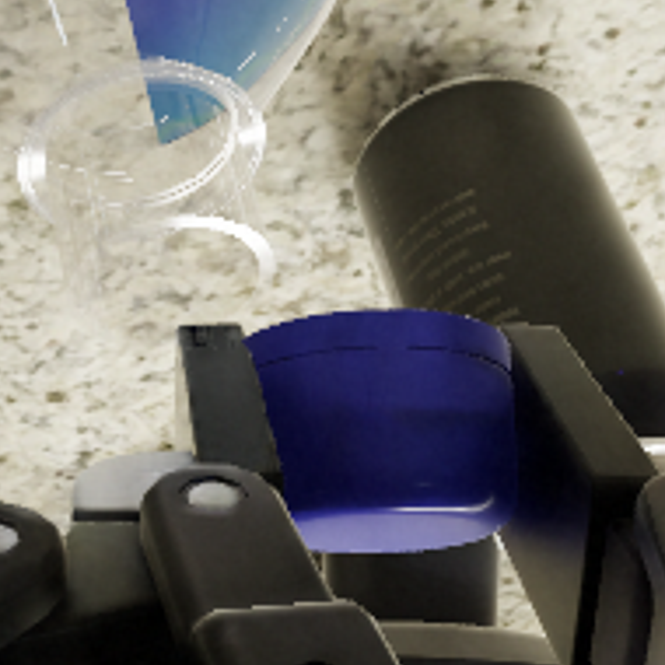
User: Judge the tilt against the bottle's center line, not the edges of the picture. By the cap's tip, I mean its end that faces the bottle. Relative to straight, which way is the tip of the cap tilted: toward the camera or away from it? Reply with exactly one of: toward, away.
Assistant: toward

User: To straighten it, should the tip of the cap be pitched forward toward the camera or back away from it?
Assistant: The tip should be pitched back away from the camera.

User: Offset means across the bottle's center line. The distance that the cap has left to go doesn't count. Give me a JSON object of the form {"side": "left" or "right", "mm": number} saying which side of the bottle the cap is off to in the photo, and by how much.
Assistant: {"side": "right", "mm": 19.5}

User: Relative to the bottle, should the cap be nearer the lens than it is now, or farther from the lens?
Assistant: Farther

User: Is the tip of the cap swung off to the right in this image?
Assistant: Yes.

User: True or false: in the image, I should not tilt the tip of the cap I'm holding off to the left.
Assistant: False

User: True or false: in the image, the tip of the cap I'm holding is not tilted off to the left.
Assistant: True
